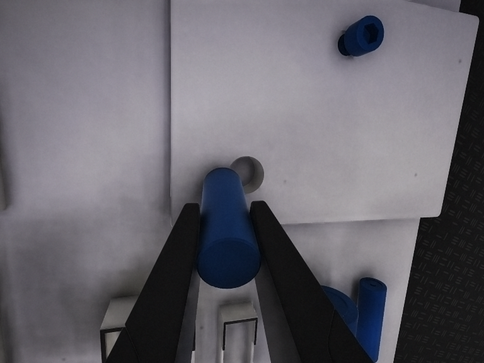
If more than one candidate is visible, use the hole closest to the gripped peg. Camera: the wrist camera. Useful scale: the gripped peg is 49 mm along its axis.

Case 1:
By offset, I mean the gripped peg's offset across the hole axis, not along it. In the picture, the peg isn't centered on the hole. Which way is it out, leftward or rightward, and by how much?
Leftward, 11.2 mm
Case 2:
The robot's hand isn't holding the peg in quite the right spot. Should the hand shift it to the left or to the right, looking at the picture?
It should shift it to the right.
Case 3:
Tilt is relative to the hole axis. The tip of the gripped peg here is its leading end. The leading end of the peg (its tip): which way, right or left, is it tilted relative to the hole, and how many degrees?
Right, 8.3°
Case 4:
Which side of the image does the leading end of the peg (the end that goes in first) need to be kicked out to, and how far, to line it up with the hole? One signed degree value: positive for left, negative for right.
8.3°
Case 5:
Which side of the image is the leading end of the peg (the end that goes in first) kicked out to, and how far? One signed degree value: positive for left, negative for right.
-8.3°
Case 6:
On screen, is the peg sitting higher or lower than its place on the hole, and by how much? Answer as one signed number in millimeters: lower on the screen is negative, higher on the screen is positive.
-2.9 mm
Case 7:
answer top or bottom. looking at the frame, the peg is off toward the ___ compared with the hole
bottom
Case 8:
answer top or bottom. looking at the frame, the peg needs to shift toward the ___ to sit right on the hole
top
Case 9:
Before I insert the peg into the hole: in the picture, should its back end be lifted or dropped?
Lifted
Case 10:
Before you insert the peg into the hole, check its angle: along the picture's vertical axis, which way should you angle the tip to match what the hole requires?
Down
